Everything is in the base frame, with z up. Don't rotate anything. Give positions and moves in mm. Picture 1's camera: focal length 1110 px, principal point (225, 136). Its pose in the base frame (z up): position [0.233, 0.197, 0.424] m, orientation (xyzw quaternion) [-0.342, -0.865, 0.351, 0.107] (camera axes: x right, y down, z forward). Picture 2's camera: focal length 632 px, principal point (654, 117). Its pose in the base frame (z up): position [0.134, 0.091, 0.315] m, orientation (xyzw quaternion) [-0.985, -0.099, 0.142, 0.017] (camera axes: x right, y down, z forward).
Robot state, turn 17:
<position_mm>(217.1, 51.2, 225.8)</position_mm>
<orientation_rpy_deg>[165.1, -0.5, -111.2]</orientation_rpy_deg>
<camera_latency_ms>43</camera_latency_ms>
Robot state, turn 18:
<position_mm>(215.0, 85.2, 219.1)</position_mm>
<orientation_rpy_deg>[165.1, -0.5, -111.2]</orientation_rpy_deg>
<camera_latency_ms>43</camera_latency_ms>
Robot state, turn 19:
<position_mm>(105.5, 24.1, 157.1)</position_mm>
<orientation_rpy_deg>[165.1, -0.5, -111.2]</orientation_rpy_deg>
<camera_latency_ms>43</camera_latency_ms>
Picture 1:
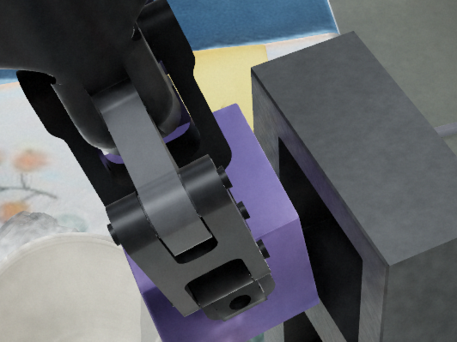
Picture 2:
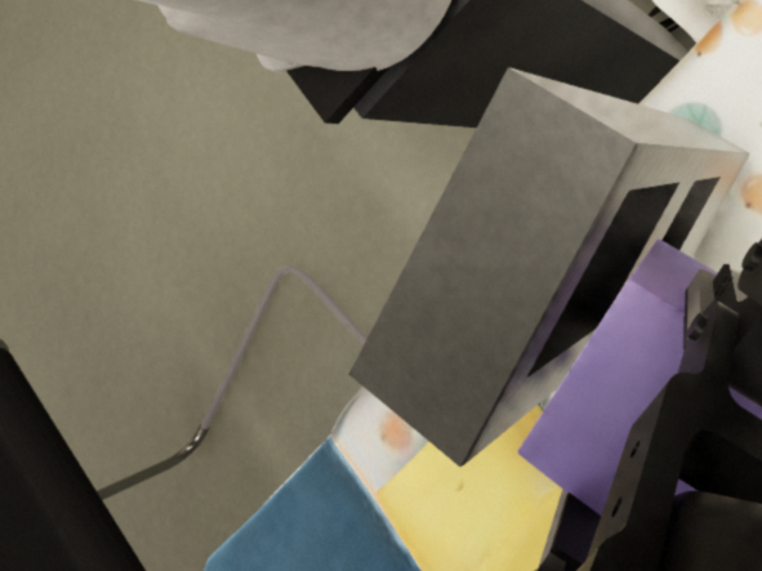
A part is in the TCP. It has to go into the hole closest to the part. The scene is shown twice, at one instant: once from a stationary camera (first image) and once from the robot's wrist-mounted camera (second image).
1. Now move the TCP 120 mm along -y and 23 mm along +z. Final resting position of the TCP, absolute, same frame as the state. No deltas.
(105.5, -95.9, 180.1)
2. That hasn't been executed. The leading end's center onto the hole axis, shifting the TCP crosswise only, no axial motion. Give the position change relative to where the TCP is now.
(4.0, 12.7, -11.1)
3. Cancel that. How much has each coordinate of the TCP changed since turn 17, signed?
(-111.6, -27.1, -68.7)
